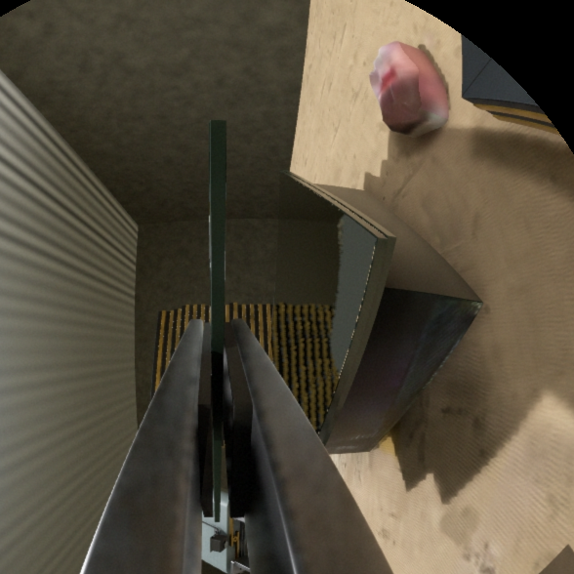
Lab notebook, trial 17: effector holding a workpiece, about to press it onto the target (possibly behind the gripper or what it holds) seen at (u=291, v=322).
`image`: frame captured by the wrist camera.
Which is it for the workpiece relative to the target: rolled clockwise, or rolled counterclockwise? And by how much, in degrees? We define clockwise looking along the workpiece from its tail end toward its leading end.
counterclockwise, 4°
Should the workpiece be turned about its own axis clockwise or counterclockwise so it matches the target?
clockwise
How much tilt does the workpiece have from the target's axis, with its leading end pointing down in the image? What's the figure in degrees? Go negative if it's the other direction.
0
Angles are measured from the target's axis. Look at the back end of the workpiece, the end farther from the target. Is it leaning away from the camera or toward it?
Toward it
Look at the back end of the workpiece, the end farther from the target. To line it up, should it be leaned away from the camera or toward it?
Away
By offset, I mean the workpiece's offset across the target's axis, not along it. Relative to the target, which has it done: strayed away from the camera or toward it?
toward
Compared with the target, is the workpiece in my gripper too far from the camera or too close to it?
It's too close to the camera.
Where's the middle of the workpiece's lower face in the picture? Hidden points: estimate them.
(216, 308)
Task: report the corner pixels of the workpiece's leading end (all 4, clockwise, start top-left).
(226, 119), (220, 522), (214, 345), (213, 155)
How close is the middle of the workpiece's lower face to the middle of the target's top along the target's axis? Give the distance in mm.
43.2 mm
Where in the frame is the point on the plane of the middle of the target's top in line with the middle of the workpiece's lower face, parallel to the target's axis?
(298, 308)
